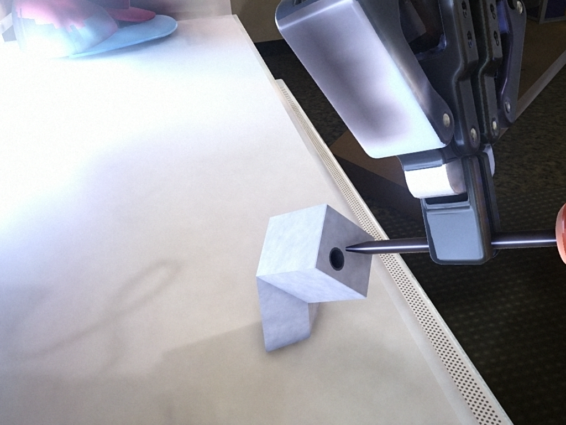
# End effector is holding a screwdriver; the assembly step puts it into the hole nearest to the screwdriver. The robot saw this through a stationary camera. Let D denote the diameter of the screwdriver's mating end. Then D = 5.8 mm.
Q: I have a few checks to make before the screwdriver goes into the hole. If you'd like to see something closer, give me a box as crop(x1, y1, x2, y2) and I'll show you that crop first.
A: crop(310, 200, 410, 300)
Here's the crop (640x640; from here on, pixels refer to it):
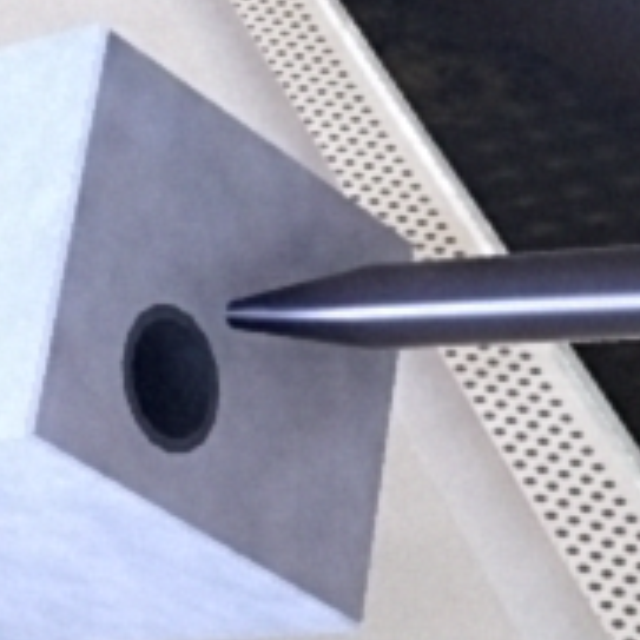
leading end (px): [234, 314]
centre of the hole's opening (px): [171, 378]
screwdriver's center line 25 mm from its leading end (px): [545, 297]
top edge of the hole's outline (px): [161, 317]
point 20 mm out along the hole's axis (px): [414, 341]
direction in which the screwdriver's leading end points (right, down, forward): [-0.70, 0.09, 0.71]
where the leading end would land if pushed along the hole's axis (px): [218, 317]
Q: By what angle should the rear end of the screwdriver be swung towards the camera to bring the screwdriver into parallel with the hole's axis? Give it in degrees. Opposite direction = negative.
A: -0.7
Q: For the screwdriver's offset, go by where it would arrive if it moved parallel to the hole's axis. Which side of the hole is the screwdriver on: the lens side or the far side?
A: the far side
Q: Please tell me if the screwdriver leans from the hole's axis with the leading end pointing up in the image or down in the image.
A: up
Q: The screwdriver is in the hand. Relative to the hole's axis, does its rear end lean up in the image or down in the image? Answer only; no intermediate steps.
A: down
